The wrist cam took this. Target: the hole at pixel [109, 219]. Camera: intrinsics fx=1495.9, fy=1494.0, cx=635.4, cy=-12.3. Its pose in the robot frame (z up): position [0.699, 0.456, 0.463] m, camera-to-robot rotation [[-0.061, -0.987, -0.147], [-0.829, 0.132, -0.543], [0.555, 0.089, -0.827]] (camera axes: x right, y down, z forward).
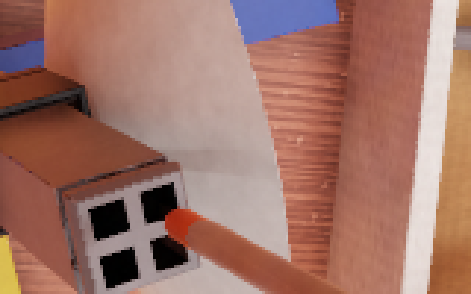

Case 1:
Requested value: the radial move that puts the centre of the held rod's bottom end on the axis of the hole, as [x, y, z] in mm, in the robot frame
[-2.6, 6.0, 0.0]
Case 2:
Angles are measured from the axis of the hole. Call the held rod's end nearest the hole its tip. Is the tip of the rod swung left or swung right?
It's swung left.
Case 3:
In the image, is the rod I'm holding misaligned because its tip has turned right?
No
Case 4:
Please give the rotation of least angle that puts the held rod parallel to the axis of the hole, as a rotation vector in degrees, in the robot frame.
[-2, -1, 0]
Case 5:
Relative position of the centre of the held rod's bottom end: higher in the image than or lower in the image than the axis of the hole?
higher
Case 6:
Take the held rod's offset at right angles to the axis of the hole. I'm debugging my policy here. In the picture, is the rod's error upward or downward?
Upward
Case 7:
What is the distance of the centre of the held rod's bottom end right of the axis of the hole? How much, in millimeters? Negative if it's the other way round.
5.8
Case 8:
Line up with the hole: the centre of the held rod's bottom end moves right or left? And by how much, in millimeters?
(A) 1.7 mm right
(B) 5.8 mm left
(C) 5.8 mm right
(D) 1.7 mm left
B
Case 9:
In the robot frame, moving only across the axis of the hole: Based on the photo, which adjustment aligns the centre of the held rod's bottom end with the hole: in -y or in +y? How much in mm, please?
+y, 6.0 mm
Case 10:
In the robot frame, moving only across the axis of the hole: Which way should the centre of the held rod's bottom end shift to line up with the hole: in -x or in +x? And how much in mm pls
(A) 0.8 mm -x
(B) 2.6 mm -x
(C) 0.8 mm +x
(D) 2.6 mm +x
B
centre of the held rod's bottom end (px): (172, 218)
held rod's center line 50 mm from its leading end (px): (295, 287)
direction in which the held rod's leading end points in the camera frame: [-0.59, -0.06, 0.81]
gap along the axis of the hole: 17.0 mm
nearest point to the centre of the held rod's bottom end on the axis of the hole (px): (137, 242)
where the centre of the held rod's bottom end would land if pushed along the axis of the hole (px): (142, 197)
